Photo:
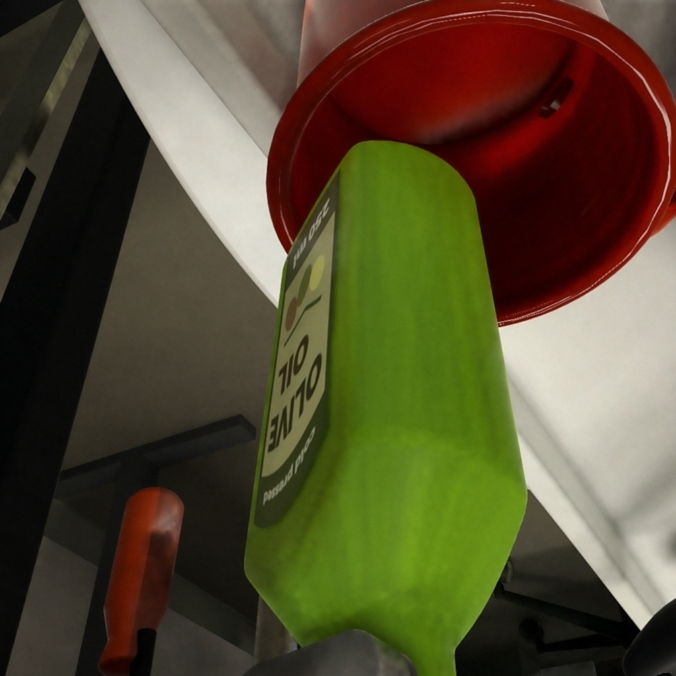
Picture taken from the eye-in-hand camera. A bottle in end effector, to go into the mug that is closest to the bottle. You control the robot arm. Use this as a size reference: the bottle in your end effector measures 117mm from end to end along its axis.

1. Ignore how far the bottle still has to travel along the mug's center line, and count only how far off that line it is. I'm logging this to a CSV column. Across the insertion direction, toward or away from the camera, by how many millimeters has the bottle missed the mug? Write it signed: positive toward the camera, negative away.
4.8
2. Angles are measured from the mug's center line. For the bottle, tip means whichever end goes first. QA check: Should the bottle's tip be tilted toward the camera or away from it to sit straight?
The tip should be tilted 8° toward the camera.
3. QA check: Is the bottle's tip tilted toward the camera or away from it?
The tip is tilted 8° away from the camera.
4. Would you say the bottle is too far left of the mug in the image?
Yes
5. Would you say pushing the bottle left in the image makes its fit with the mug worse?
Yes
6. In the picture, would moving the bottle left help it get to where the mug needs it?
No
